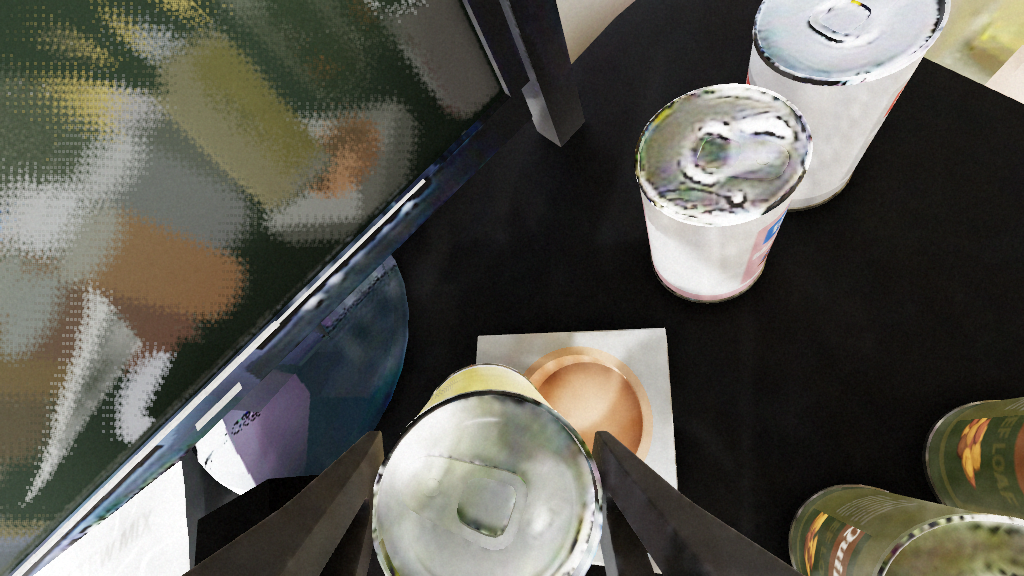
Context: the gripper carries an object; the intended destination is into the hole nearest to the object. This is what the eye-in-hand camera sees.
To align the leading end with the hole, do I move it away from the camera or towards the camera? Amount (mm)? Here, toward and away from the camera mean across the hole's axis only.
Towards, 33.7 mm
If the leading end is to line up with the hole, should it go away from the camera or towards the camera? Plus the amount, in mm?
Towards, 33.7 mm
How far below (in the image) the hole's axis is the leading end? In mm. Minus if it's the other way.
+8.8
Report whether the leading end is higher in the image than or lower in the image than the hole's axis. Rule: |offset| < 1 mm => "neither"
Lower
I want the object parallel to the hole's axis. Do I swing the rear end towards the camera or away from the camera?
Away
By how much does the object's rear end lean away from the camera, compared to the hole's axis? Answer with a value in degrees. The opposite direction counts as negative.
-26.0
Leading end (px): (486, 425)
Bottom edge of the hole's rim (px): (569, 487)
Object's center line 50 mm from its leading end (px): (487, 460)
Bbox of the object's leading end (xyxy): [423, 363, 548, 490]
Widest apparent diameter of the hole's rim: 134 px
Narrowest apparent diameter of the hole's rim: 126 px
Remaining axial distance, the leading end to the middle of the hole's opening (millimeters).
Unclear when looking along the axis: roughly 17 to 39 mm. A look from the side would settle it.
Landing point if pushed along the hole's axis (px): (503, 427)
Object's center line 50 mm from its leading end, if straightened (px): (425, 419)
